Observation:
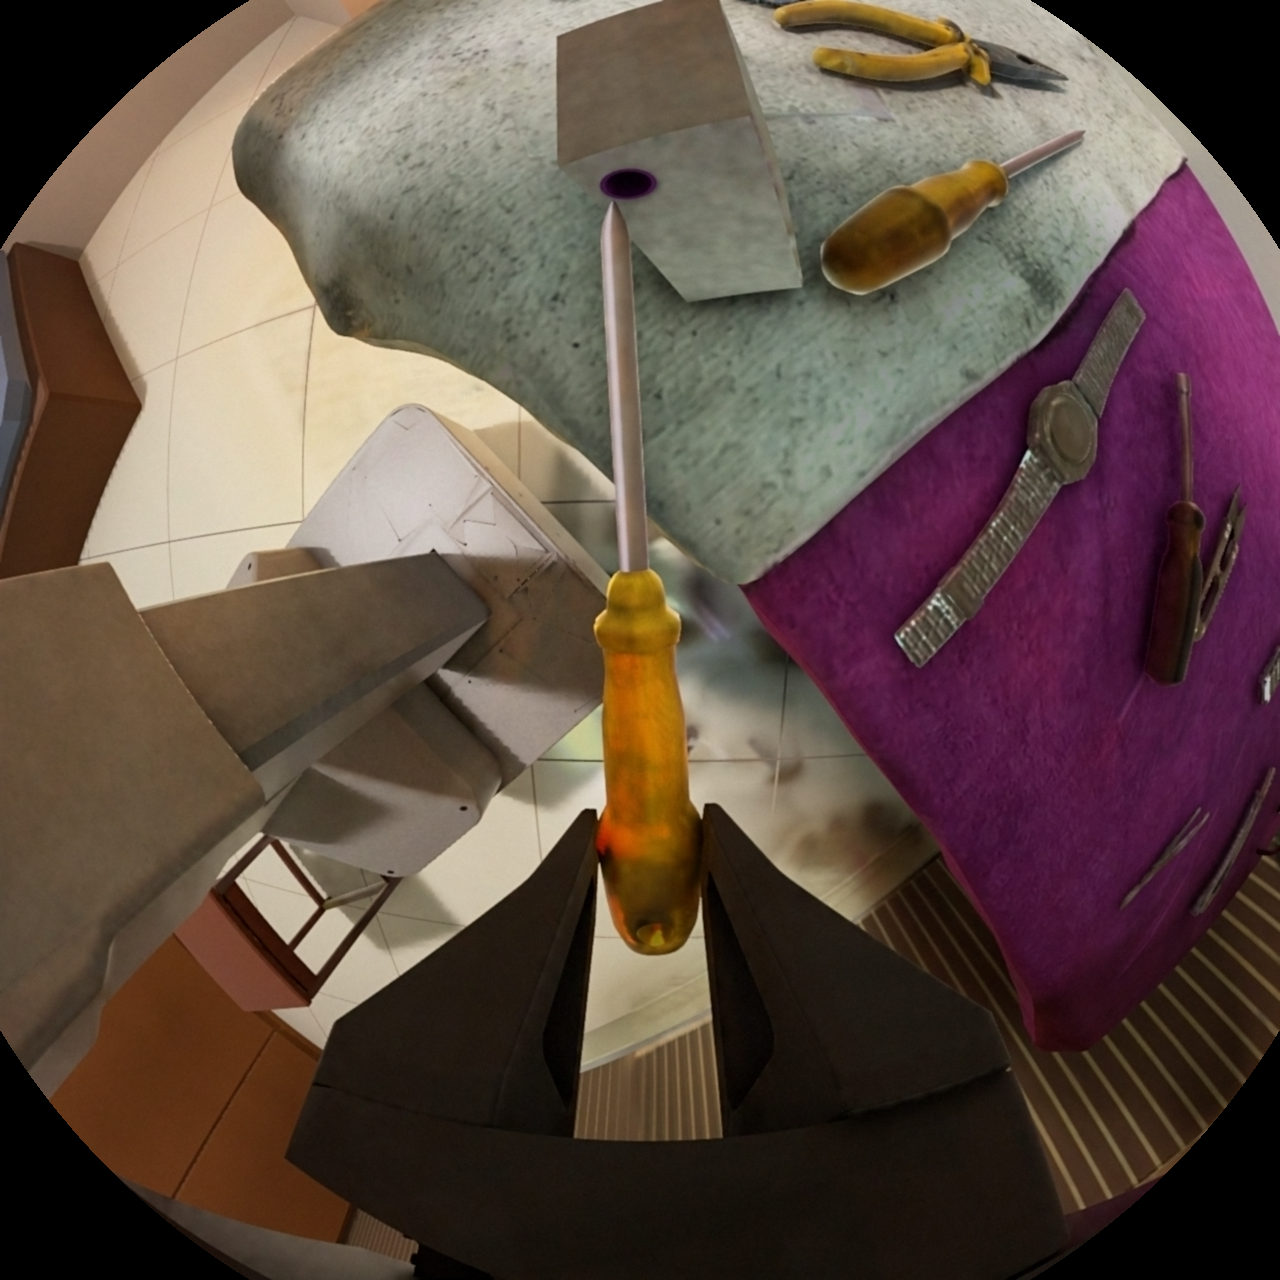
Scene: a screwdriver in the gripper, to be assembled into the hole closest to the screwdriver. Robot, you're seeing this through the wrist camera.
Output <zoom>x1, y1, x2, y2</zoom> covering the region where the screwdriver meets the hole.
<zoom>560, 130, 760, 330</zoom>
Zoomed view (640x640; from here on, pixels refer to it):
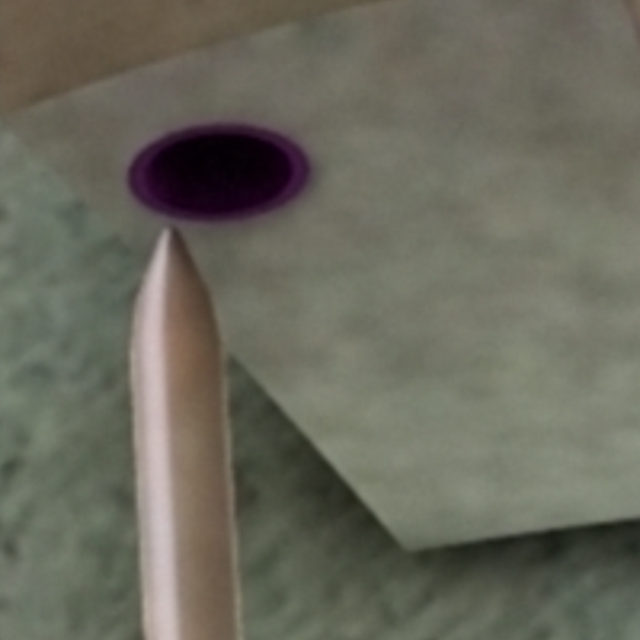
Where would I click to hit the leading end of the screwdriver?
[170, 232]
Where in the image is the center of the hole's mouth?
[218, 174]
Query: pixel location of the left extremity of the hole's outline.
[143, 180]
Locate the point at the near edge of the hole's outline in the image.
[216, 132]
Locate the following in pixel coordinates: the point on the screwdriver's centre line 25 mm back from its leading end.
[190, 604]
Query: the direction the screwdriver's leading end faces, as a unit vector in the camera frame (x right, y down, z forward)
[-0.05, -0.96, -0.29]
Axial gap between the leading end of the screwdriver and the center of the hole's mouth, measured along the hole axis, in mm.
4.1 mm
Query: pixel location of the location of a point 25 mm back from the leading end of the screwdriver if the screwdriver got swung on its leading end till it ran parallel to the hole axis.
[196, 592]
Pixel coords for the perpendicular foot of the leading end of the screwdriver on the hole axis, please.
[223, 225]
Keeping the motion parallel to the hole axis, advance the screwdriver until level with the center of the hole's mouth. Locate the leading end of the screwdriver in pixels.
[166, 181]
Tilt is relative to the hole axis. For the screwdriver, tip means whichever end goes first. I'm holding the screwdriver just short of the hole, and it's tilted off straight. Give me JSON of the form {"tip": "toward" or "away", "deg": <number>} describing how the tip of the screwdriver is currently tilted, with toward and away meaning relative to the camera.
{"tip": "toward", "deg": 4}
